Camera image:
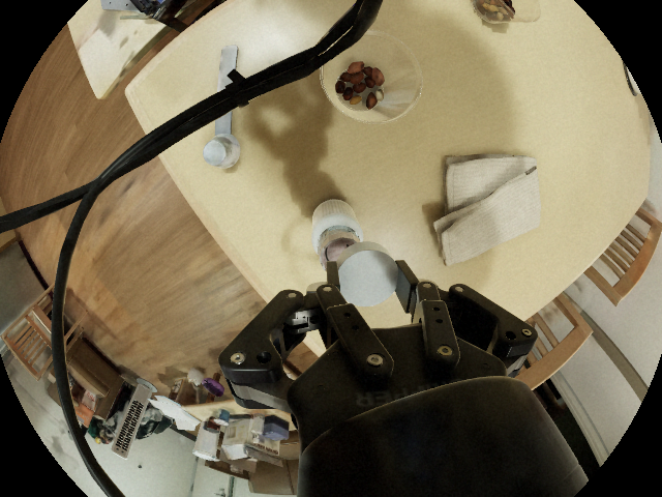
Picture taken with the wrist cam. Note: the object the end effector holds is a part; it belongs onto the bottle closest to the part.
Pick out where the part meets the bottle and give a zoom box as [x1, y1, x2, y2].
[260, 180, 410, 330]
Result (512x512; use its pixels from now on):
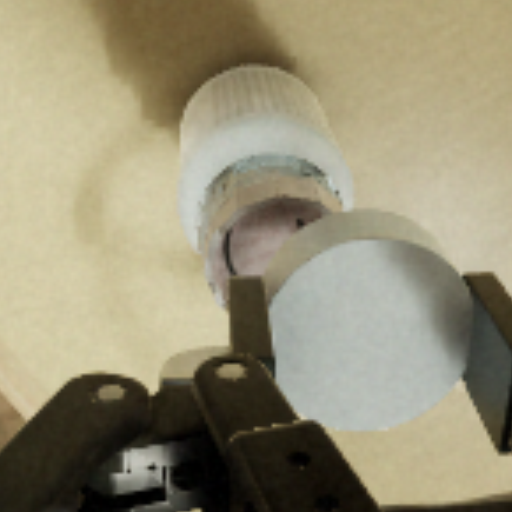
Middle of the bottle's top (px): x=282, y=266
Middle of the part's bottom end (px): x=358, y=305
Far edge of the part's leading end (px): x=379, y=388
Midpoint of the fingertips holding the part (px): x=361, y=314
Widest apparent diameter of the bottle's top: 156 px
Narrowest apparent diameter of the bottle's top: 133 px
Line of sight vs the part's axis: 27°
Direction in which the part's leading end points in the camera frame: [-0.02, -0.35, 0.94]
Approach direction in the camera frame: [-0.06, -0.45, 0.89]
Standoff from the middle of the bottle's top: 26.0 mm
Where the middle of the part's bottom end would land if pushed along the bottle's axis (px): x=339, y=248
